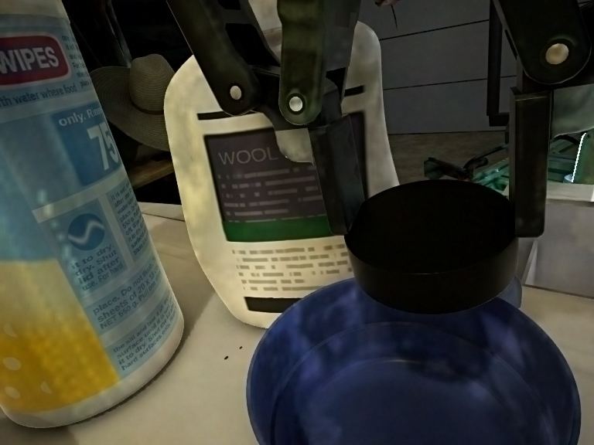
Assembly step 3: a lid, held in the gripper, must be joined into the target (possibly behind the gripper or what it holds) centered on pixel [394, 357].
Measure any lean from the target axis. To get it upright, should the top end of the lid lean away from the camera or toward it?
away
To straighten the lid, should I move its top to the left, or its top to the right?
Top to the right
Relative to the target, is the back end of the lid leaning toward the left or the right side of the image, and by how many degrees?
Toward the left side, 4 degrees
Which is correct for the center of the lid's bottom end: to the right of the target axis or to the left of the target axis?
Right
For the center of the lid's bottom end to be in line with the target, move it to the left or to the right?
Left
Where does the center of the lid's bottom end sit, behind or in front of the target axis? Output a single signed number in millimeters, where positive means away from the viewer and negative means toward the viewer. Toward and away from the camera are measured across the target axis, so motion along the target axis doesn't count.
7.2
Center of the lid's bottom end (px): (428, 257)
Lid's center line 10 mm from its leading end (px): (425, 231)
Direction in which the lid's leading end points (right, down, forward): [0.27, 0.82, 0.51]
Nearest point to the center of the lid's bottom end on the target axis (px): (385, 271)
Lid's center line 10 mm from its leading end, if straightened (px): (427, 229)
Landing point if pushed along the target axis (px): (432, 343)
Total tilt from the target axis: 8°
